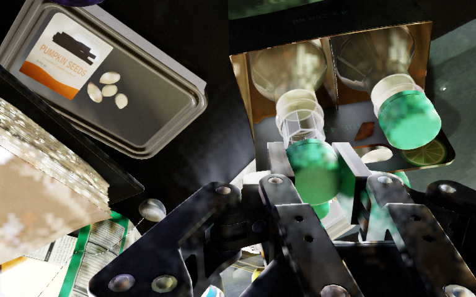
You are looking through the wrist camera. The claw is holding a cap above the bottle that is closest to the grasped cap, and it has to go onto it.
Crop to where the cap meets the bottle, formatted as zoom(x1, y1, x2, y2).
zoom(240, 80, 370, 210)
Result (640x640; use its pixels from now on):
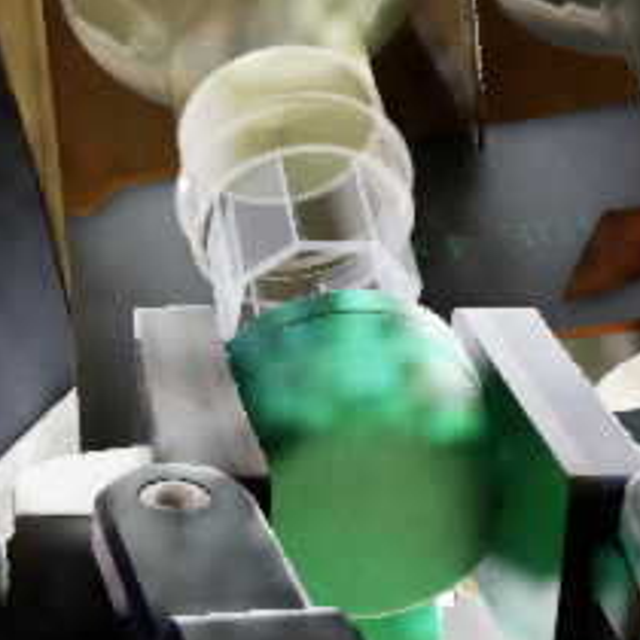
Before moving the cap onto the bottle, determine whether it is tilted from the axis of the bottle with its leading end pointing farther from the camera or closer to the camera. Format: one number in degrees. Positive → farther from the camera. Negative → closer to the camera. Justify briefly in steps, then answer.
If it were straight, the cap would be seen about 48° from end-on
It's seen about 41° from end-on
Its tail end leans 48 - 41 = 7° closer to the camera, so its leading end points farther from the camera
Final answer: 7
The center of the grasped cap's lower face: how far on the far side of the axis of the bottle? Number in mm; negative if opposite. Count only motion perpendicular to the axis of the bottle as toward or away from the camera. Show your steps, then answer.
Leading end at (335, 395), bottle at (320, 311)
Gap along the axis ≈ 16.4 mm
Pushed straight on, it lands at (309, 276)
Its miss has a component of 36.6 px closer to the camera
Scale that way ≈ 6.96 px/mm
Offset = 36.6 / 6.96 = 5.3 mm
Final answer: -5.3
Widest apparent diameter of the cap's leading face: 270 px
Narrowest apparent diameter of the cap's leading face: 202 px
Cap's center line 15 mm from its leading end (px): (361, 504)
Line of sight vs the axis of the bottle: 46°
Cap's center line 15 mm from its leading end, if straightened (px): (361, 519)
